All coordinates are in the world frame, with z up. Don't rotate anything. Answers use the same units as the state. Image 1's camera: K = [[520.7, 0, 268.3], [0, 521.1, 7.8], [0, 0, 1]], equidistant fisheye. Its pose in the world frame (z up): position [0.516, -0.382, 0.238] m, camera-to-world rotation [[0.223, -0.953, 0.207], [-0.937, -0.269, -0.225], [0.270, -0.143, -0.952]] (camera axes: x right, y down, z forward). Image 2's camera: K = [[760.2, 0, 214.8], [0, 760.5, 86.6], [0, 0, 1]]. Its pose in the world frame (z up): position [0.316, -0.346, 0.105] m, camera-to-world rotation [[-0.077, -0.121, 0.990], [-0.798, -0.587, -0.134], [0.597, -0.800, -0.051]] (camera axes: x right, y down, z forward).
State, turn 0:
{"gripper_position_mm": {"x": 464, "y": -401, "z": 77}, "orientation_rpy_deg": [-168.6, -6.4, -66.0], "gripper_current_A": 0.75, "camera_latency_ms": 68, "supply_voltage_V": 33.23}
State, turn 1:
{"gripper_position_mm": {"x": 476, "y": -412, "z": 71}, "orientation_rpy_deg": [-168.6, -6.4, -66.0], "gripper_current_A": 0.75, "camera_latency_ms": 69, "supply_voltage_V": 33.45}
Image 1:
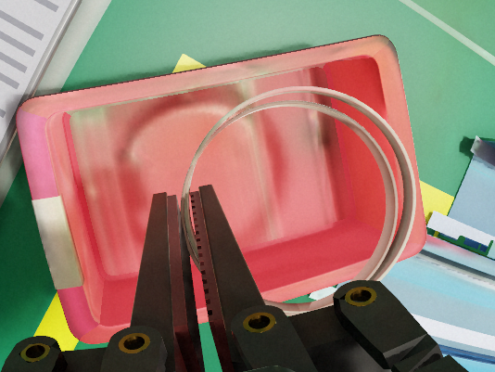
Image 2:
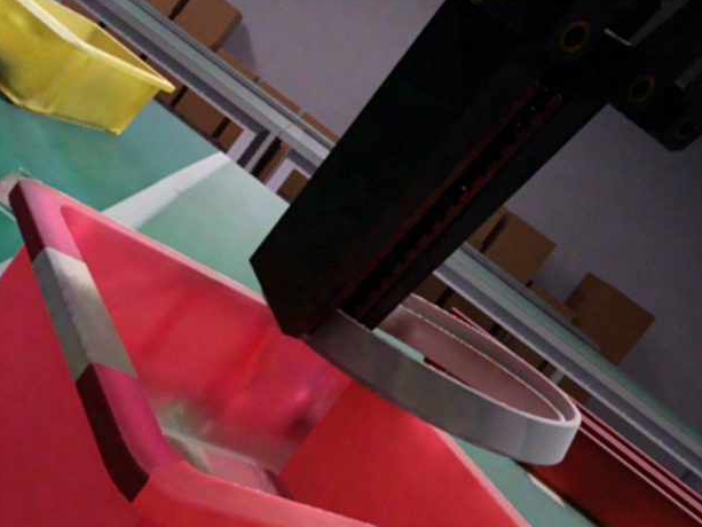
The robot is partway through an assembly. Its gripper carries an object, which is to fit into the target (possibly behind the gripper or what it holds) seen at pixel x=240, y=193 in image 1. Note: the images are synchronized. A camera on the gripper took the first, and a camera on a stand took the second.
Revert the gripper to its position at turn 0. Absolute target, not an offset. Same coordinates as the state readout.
{"x": 464, "y": -401, "z": 77}
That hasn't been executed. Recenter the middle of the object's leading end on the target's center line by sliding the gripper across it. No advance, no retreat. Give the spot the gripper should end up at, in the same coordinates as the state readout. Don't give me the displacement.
{"x": 474, "y": -397, "z": 71}
